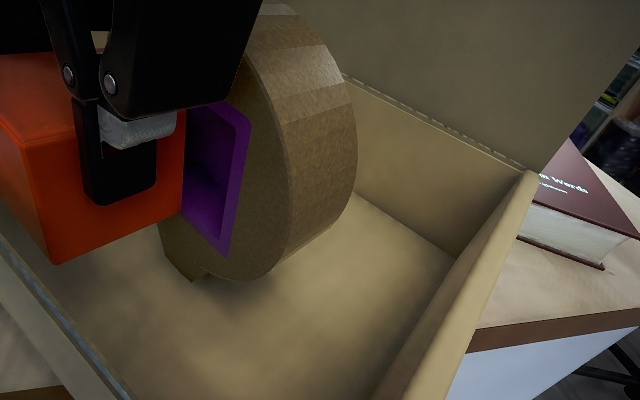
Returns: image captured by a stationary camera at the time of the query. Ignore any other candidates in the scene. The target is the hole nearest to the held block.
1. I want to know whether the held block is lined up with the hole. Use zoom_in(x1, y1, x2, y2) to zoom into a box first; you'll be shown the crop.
zoom_in(0, 0, 350, 350)
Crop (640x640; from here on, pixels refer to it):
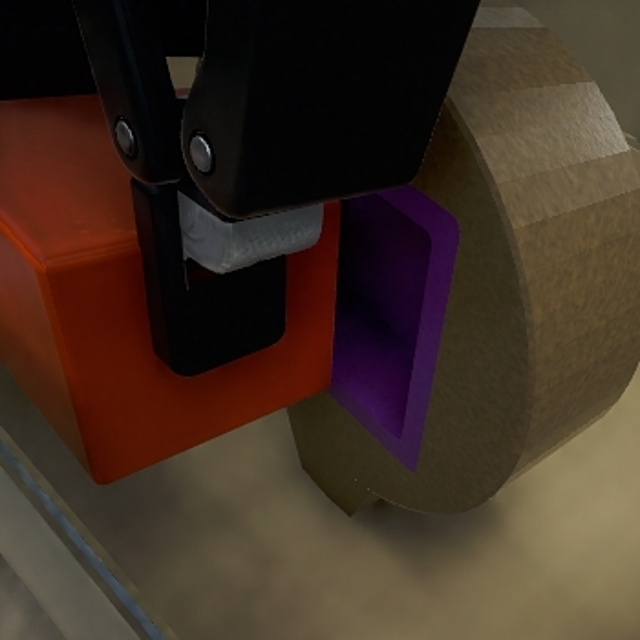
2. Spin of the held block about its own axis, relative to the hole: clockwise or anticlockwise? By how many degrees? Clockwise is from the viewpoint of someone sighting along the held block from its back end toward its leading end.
1° clockwise
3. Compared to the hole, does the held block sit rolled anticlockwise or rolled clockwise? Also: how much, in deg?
1° clockwise
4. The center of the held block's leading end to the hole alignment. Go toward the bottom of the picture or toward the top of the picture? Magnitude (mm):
11.9 mm down
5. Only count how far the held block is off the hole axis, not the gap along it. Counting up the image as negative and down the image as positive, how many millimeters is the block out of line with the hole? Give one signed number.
-11.9 mm
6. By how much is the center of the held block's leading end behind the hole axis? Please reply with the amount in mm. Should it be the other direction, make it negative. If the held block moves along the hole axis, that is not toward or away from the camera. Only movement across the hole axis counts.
18.5
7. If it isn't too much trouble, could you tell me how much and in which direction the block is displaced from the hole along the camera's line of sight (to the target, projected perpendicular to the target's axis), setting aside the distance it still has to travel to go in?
18.5 mm away from the camera
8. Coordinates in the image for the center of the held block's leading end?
[270, 243]
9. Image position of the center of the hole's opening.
[333, 282]
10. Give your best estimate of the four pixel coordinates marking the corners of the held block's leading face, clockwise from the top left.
[200, 83], [345, 199], [334, 389], [217, 276]
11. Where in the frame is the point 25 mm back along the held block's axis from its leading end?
[156, 273]
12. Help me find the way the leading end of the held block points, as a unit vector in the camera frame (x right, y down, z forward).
[0.61, -0.37, 0.70]
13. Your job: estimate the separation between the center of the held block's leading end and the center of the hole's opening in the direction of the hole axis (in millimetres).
1.3
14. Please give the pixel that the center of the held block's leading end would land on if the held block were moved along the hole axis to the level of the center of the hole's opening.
[275, 242]
